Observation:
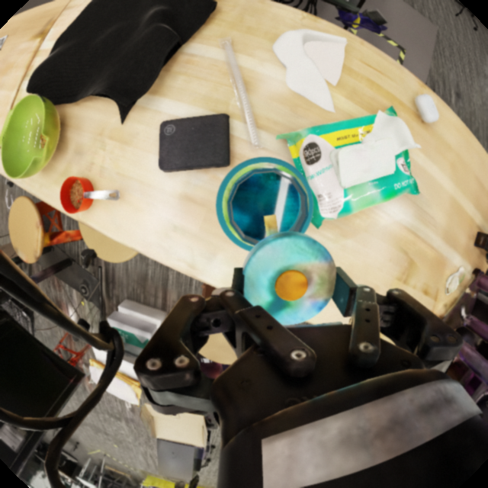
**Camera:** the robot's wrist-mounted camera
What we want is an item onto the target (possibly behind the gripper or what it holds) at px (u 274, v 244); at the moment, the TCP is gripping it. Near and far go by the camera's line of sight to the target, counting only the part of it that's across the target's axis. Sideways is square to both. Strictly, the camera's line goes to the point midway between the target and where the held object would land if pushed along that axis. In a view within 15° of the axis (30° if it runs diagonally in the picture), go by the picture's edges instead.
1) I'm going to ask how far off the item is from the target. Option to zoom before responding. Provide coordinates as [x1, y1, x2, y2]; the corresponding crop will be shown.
[200, 180, 370, 350]
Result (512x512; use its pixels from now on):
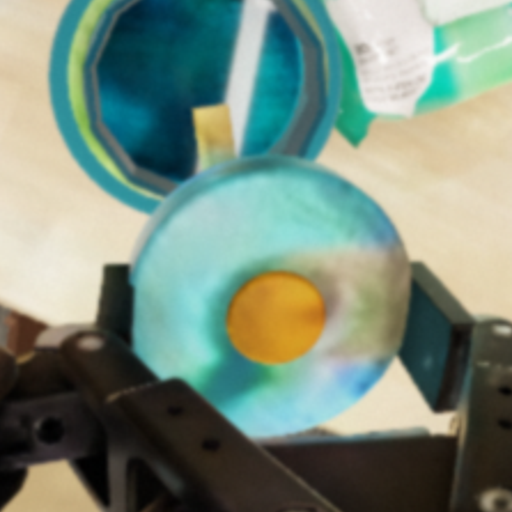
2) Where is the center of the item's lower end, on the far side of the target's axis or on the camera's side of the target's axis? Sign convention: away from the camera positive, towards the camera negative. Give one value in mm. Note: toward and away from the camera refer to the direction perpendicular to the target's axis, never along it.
+25.0
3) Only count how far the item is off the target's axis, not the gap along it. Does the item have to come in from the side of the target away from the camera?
Yes
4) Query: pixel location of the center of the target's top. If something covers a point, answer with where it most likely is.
(224, 194)
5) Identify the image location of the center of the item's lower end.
(263, 290)
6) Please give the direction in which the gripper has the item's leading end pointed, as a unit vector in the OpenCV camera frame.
[0.01, -0.21, 0.98]
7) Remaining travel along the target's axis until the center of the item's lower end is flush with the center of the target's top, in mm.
Hard to tell when looking along the axis: about 4 to 21 mm. A side view would settle it.
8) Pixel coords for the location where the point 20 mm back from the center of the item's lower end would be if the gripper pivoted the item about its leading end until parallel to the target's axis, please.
(277, 322)
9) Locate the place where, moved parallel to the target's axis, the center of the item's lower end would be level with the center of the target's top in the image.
(259, 281)
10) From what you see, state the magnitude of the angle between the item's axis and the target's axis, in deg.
2 degrees
